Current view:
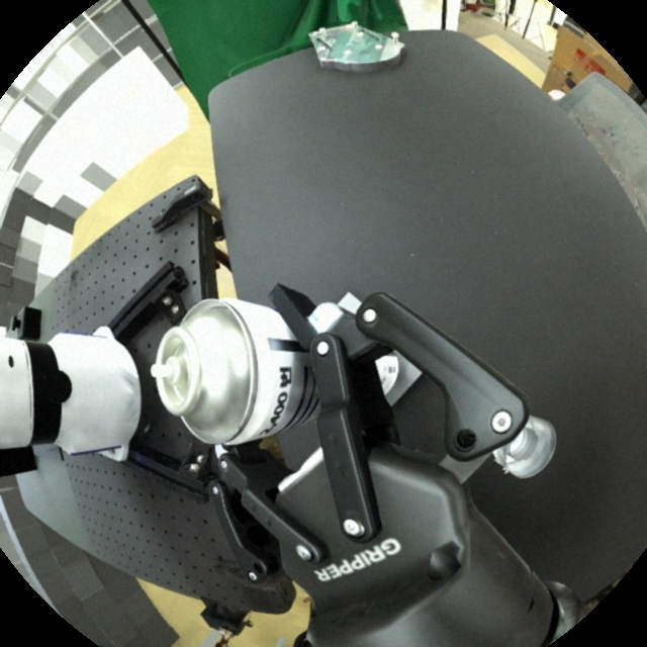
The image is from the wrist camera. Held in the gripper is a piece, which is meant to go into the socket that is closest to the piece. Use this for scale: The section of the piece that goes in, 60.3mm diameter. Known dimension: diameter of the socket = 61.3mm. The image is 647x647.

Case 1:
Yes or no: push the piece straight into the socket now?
No. Swing the piece's back end 20° right, pivoting on its leading end. Then push it straight in.
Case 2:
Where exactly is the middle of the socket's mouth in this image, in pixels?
[367, 367]
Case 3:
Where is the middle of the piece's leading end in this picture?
[367, 367]
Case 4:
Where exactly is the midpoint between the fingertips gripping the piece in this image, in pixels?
[244, 341]
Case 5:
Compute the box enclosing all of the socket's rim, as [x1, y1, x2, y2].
[334, 335, 399, 399]
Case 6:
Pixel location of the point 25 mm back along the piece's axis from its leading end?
[356, 367]
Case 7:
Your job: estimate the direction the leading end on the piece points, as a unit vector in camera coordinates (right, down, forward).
[0.52, 0.12, 0.85]
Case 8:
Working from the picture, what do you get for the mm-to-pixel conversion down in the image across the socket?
1.1
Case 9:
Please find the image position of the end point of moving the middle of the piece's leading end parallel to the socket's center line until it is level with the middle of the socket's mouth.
[367, 367]
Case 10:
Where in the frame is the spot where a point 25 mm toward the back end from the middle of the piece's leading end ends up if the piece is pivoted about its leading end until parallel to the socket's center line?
[366, 367]
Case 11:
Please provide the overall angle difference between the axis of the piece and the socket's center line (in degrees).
20°
